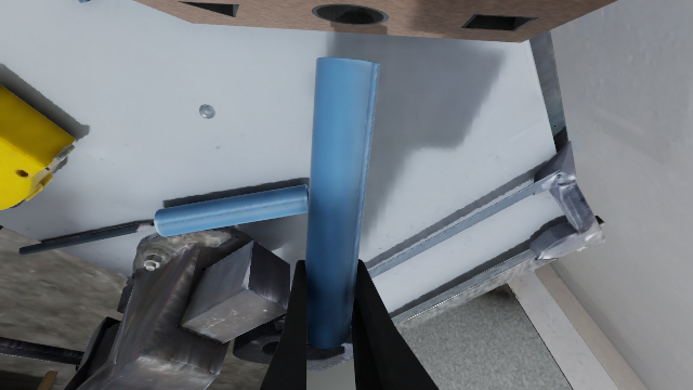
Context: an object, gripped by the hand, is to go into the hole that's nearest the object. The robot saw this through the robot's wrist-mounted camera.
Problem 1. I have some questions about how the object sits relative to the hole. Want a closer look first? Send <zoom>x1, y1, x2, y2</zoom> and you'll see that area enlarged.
<zoom>180, 0, 490, 310</zoom>
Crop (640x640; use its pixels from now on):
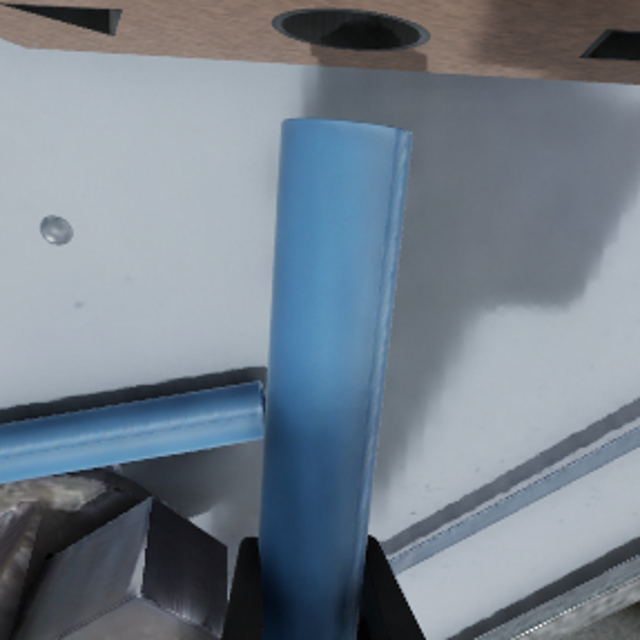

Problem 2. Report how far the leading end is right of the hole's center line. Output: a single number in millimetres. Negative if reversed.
1

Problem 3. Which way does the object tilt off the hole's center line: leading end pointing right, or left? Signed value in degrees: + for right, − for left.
1
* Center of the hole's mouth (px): (351, 32)
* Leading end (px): (347, 127)
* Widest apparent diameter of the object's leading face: 132 px
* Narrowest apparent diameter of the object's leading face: 15 px
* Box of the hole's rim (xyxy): [281, 11, 420, 48]
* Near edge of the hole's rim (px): (352, 12)
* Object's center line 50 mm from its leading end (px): (323, 417)
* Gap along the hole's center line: 14 mm
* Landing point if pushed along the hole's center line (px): (354, 27)
